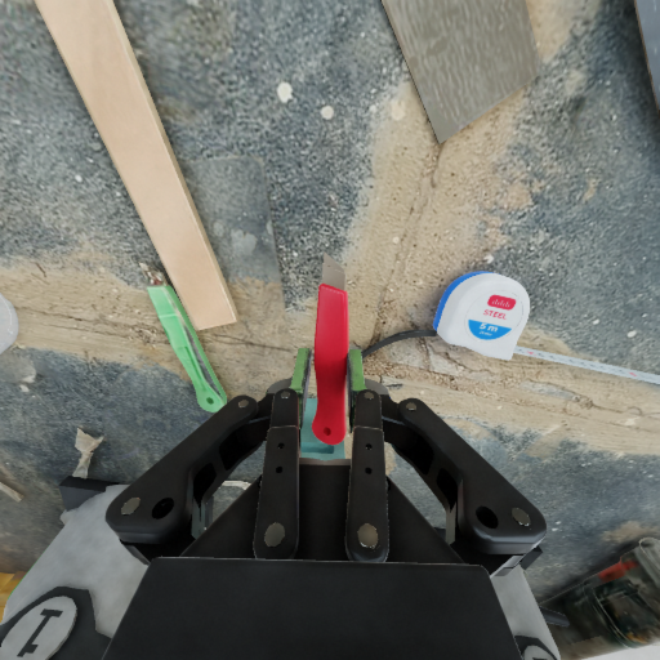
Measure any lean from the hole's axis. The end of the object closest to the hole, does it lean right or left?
It leans right.
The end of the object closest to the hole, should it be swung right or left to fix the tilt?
It should be swung left.
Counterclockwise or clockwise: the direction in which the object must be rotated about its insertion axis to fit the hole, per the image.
counterclockwise
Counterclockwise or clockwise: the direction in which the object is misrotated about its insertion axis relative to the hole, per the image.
clockwise
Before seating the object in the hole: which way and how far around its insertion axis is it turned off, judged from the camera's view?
clockwise 20°
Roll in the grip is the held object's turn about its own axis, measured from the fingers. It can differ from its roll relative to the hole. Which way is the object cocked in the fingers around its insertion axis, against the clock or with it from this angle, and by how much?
With the clock, 18°
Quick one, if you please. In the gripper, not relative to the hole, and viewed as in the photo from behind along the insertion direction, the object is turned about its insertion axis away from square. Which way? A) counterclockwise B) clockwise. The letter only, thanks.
B
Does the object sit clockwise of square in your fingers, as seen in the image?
Yes
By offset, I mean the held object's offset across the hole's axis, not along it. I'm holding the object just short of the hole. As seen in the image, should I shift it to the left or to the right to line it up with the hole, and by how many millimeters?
To the left, 8.4 mm
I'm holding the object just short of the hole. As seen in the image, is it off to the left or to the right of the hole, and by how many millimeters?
To the right, 8.4 mm
